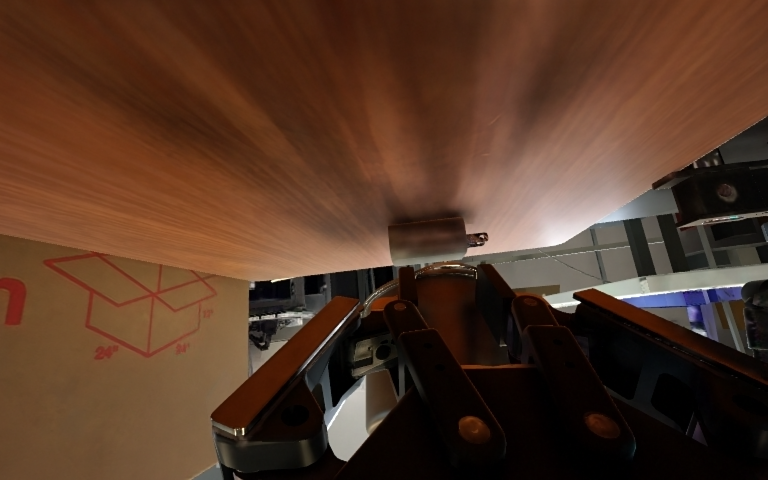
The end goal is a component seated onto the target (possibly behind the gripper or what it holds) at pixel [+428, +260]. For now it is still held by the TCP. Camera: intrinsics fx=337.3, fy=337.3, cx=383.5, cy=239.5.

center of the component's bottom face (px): x=434, y=313
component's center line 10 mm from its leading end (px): x=436, y=327
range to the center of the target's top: 22.4 cm
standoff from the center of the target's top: 34 mm
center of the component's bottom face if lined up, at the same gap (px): x=435, y=313
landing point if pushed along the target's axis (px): x=428, y=261
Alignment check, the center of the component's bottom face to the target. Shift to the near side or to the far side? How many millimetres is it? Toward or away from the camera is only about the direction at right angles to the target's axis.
Unclear from this view: somewhere between 15 mm to the near side and 2 mm to the far side. A closer look or another angle would help.
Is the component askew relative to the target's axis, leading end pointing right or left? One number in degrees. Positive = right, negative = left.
-1
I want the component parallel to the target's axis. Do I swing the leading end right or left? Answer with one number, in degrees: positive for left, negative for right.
-1
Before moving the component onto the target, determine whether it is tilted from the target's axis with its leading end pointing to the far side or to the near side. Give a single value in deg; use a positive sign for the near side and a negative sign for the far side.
-28
